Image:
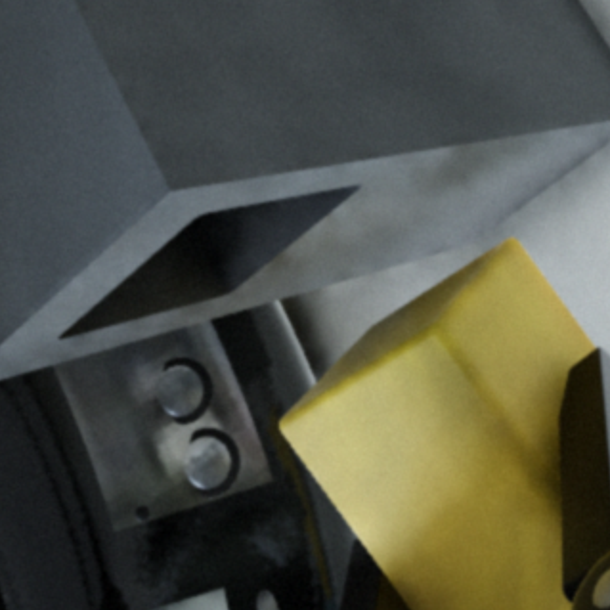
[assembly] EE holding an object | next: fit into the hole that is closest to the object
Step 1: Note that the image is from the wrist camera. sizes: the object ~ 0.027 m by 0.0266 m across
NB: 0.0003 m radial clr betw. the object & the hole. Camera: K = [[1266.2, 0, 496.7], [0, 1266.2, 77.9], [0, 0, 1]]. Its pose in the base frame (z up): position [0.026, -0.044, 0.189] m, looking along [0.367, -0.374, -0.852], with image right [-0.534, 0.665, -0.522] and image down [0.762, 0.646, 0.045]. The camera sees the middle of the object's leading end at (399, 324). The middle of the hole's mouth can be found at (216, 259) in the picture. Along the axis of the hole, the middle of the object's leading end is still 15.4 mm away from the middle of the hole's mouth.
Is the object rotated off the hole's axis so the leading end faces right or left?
Left
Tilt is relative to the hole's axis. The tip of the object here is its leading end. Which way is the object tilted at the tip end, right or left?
Left
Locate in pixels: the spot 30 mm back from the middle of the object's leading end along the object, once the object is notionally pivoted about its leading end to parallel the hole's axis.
(524, 553)
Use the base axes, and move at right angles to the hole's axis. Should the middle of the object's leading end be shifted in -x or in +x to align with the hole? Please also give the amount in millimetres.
+x, 5 mm
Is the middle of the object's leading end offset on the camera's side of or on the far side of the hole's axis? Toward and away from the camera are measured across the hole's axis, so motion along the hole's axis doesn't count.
Far side
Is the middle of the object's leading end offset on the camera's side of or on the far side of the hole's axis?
Far side
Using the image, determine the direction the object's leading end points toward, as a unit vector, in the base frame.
[-0.31, -0.91, 0.28]
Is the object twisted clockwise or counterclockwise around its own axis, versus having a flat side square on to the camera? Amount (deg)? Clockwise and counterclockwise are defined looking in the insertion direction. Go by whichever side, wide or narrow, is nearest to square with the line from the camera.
Counterclockwise, 35°
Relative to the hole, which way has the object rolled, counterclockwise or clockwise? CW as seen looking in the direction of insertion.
Clockwise
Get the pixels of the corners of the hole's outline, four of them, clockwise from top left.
(53, 341), (199, 214), (366, 183), (229, 294)
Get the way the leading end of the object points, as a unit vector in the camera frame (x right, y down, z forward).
[-0.59, -0.81, -0.01]
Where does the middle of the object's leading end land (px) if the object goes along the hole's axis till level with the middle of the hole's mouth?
(339, 215)
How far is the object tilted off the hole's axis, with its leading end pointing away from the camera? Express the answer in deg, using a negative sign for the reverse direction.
-14
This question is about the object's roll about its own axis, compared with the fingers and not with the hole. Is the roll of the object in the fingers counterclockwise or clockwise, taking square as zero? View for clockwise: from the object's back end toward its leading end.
Counterclockwise
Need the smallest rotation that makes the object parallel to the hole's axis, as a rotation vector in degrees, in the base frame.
[16, -4, 3]
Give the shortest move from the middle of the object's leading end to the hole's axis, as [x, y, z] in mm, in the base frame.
[4.9, -1.4, 17.4]
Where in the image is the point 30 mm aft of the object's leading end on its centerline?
(544, 523)
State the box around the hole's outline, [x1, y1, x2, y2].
[53, 183, 366, 341]
